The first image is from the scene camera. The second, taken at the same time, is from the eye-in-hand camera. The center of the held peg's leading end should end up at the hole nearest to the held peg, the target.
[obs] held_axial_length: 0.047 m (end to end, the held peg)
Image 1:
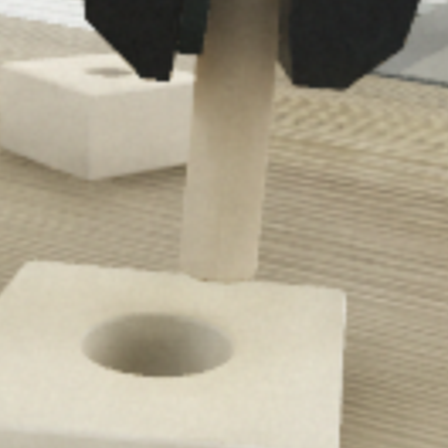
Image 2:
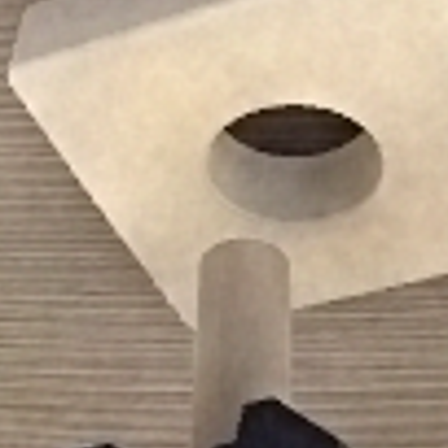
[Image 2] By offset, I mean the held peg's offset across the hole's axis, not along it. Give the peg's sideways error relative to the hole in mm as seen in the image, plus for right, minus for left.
-4.7 mm
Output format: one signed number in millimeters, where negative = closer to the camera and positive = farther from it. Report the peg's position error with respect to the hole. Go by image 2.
4.7
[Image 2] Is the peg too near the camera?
No
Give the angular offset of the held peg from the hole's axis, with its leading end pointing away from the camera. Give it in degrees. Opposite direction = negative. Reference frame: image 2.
-4
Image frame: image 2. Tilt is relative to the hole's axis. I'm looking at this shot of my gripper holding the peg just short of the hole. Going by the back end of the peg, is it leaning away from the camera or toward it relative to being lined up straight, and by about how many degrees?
Away from the camera, 4°
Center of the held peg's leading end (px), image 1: (217, 273)
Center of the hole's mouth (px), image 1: (157, 341)
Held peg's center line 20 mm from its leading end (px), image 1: (232, 103)
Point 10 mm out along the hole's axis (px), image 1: (162, 261)
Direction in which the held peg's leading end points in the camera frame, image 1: [-0.11, 0.96, 0.26]
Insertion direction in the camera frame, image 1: [-0.09, 0.94, 0.32]
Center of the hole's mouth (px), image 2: (294, 170)
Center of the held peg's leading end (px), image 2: (245, 261)
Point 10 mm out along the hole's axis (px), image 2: (293, 246)
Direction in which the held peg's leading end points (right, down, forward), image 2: [0.00, -0.70, 0.72]
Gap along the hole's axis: 8.2 mm
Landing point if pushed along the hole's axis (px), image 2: (247, 199)
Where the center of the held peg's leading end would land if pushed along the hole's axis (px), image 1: (212, 337)
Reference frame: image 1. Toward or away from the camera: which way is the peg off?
Away from the camera
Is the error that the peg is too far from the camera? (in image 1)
Yes
